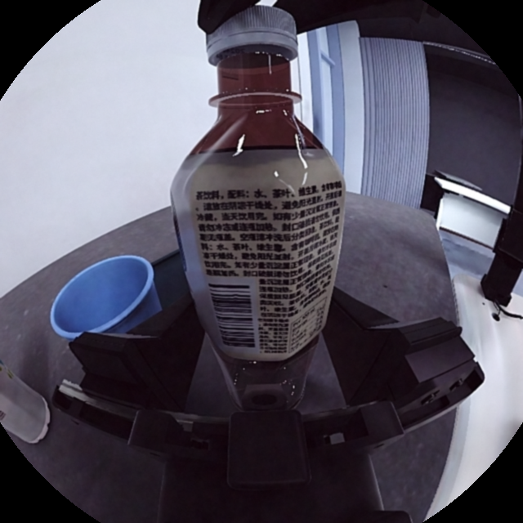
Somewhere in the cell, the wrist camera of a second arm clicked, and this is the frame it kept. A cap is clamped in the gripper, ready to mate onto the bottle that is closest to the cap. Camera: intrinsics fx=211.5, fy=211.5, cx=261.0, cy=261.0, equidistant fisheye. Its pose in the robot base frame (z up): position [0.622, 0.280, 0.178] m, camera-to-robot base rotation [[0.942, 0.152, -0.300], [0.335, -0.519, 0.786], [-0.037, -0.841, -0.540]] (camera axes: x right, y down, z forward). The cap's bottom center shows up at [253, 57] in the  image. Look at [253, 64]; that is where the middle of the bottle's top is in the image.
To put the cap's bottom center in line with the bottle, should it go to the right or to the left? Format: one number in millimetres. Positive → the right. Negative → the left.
0.0
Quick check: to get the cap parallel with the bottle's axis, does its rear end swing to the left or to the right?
Right
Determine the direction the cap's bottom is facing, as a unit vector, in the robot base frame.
[0.02, 0.07, -1.00]
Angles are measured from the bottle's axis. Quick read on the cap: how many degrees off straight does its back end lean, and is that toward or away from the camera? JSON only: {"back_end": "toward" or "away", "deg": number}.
{"back_end": "toward", "deg": 3}
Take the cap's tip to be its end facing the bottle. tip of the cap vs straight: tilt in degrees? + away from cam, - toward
+3°
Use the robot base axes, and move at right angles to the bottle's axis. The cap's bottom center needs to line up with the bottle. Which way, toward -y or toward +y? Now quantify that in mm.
0.1 mm +y
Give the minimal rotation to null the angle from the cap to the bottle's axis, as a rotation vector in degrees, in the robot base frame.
[-4, 1, 0]
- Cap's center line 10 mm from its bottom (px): [251, 34]
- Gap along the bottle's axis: 2.9 mm
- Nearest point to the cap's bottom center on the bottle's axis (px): [253, 57]
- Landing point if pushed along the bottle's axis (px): [253, 64]
